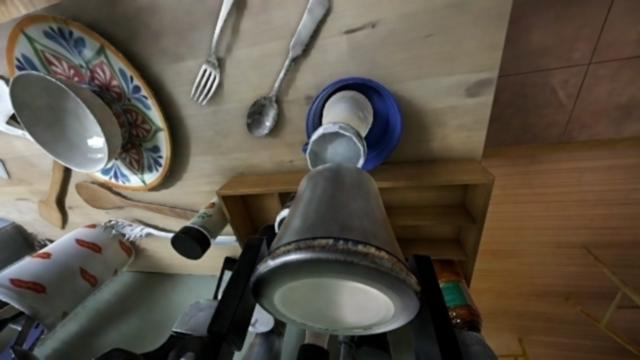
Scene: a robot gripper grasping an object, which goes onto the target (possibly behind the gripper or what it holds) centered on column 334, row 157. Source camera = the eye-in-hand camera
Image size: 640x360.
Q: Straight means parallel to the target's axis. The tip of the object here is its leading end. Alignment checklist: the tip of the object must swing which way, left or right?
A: right

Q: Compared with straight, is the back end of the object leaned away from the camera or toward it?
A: Away from the camera

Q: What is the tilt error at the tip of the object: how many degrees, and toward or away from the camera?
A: 8° toward the camera

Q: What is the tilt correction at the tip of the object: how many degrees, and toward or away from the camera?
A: 8° away from the camera

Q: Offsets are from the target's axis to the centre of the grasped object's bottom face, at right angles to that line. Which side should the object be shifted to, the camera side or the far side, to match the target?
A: The camera side, 6.3 mm.

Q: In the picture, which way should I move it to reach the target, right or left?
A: left

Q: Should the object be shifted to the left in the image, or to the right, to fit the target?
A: It should be shifted to the left.

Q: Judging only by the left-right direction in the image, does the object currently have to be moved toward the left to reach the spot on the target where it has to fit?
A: Yes
